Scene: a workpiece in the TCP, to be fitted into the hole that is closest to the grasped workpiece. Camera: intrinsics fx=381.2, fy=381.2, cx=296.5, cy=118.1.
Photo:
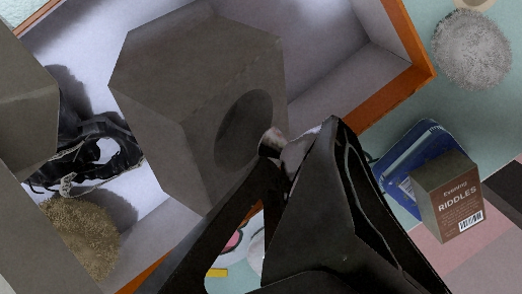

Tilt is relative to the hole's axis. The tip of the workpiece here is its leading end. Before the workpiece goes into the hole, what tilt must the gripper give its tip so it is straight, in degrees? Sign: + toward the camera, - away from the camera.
-7°
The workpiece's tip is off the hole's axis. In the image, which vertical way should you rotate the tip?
Down
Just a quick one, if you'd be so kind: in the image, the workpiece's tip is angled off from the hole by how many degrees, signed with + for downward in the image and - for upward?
-2°
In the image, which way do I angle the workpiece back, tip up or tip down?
Tip down
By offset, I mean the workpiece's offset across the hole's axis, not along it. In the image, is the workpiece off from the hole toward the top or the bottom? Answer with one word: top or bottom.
top
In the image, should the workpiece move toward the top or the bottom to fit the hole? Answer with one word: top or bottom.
bottom
